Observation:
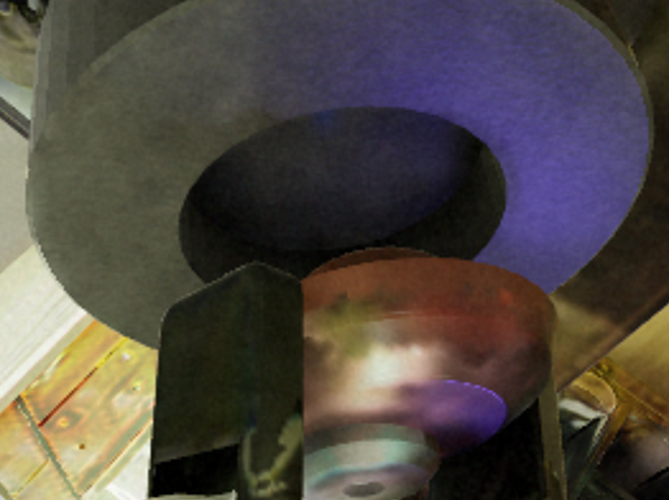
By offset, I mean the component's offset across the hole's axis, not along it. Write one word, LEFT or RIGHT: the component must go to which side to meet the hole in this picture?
LEFT
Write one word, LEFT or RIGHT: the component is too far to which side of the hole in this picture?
RIGHT
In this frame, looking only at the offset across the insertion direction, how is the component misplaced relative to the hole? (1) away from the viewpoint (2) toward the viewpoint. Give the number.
2
